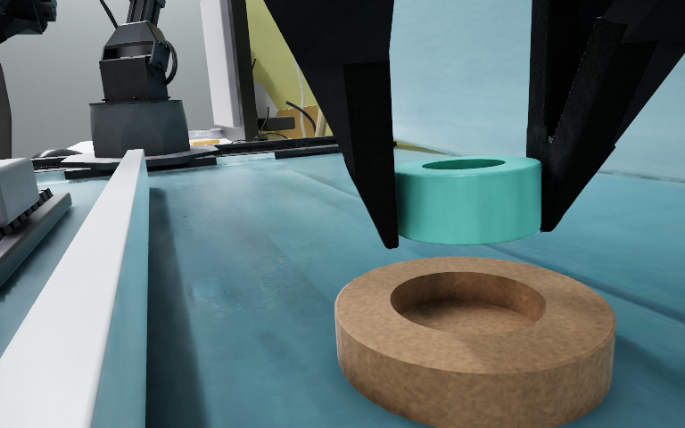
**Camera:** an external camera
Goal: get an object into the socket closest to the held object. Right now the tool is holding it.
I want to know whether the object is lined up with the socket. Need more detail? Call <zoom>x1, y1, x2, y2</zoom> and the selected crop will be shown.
<zoom>350, 100, 630, 380</zoom>
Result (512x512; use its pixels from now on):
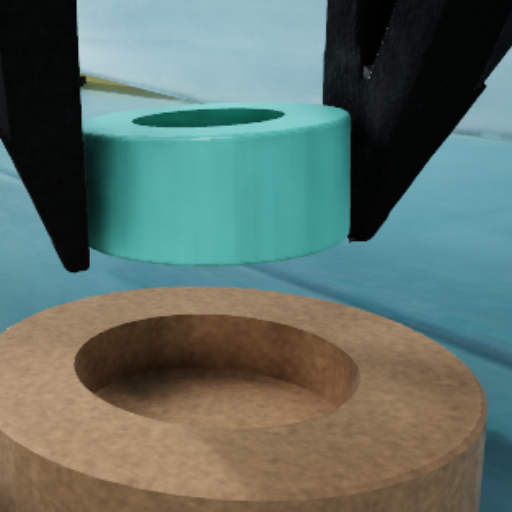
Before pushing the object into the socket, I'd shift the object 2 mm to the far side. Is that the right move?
Not yet. That move goes the wrong way. Move the object 2 mm to the near side. Then guide it straight in.
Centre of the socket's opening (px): (211, 362)
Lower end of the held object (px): (209, 231)
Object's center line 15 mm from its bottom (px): (207, 141)
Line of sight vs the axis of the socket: 66°
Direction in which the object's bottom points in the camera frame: [0.08, 0.97, 0.21]
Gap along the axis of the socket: 22 mm
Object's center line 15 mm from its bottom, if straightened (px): (209, 141)
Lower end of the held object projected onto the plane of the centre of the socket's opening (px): (209, 357)
